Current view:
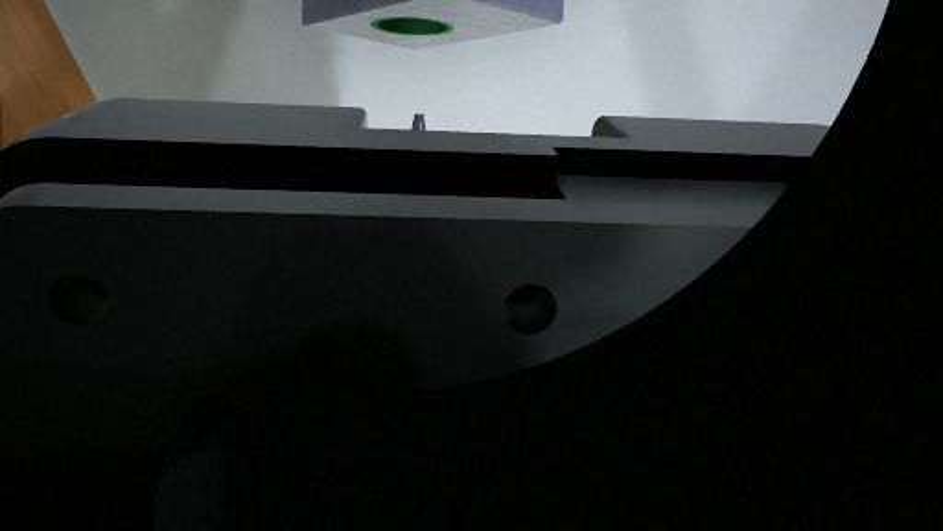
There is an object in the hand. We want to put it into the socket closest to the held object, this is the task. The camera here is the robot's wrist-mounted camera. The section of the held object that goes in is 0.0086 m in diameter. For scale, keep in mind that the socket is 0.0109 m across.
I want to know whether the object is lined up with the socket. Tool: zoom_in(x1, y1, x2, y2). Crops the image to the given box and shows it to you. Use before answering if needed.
zoom_in(330, 10, 520, 200)
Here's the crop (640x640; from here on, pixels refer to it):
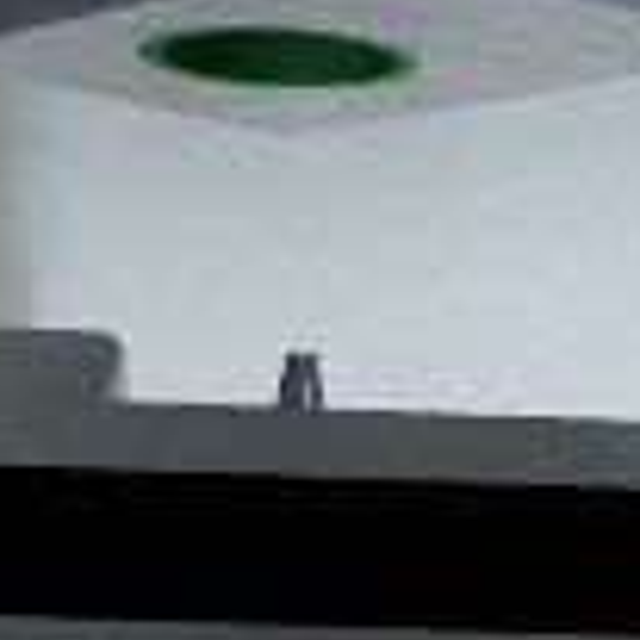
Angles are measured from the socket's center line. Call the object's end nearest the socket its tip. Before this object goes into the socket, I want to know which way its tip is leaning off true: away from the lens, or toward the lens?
Toward the lens
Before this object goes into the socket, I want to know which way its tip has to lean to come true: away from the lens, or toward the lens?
Away from the lens
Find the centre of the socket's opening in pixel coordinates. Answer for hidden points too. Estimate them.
(278, 58)
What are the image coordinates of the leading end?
(302, 353)
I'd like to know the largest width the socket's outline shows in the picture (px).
238
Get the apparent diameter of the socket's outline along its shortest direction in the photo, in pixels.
51
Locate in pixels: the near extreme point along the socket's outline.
(278, 32)
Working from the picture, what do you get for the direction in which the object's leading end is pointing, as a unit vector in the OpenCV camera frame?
[0.03, -1.00, -0.07]
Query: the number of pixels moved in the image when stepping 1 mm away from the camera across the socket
4.7
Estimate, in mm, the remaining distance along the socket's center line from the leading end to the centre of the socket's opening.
14 mm
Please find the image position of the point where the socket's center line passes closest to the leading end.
(266, 357)
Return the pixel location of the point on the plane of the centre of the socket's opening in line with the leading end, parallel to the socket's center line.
(314, 51)
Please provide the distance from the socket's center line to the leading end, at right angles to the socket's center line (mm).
2
